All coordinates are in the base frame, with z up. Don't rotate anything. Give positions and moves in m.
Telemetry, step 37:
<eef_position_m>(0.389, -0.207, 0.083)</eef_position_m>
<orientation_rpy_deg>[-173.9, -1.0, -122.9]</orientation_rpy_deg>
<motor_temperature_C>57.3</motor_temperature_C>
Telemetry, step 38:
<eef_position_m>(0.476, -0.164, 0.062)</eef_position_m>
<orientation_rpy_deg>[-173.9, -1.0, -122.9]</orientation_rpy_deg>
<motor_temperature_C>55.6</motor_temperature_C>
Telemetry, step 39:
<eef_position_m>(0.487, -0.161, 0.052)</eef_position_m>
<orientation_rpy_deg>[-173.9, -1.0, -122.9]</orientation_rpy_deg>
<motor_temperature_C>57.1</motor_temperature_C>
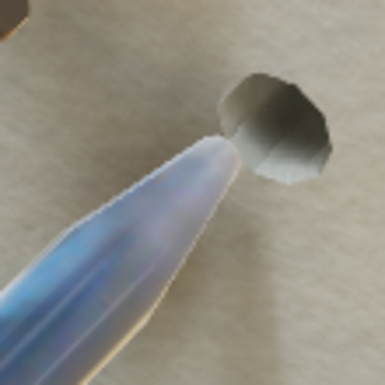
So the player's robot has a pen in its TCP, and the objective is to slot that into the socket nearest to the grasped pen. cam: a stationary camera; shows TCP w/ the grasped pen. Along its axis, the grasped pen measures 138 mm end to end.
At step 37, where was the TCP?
(0.389, -0.207, 0.083)
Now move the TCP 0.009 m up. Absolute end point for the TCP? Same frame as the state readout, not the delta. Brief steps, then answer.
Now at (0.487, -0.161, 0.052)
Move by (0.000, 0.000, 0.009)
x: 0.487 + 0.000 = 0.487
y: -0.161 + 0.000 = -0.161
z: 0.052 + 0.009 = 0.061
=> (0.487, -0.161, 0.061)
